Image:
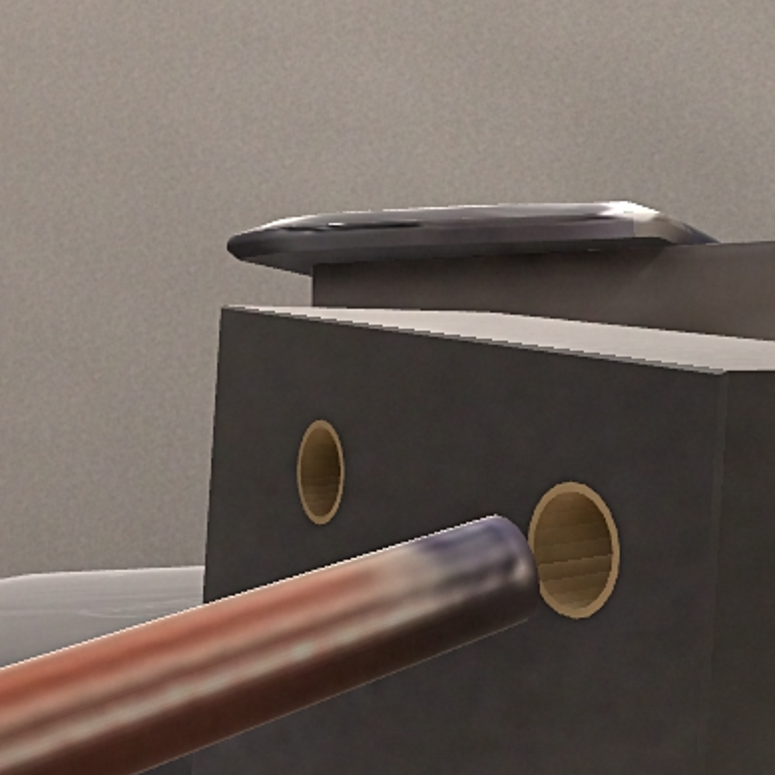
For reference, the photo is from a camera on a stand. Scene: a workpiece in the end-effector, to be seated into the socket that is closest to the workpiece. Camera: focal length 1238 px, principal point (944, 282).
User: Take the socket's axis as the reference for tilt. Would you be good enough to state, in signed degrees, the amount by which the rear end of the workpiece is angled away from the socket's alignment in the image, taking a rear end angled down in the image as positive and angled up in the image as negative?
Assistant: +10°
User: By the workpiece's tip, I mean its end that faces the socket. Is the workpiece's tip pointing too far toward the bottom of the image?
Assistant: No
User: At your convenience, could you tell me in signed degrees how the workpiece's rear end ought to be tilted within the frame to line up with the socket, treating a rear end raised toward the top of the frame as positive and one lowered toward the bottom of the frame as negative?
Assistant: +10°
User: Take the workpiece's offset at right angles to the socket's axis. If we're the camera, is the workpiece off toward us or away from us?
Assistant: toward us
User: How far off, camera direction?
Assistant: 3.2 mm too close to the camera.
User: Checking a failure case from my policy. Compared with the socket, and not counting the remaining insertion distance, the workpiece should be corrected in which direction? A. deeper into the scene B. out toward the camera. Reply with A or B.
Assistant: A
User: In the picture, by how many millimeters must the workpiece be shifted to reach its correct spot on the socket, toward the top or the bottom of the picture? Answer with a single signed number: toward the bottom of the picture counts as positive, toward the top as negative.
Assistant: -0.8 mm
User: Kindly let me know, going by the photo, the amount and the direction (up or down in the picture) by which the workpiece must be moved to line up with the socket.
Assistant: Up, 0.8 mm
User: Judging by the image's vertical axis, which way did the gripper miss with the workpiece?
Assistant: Down
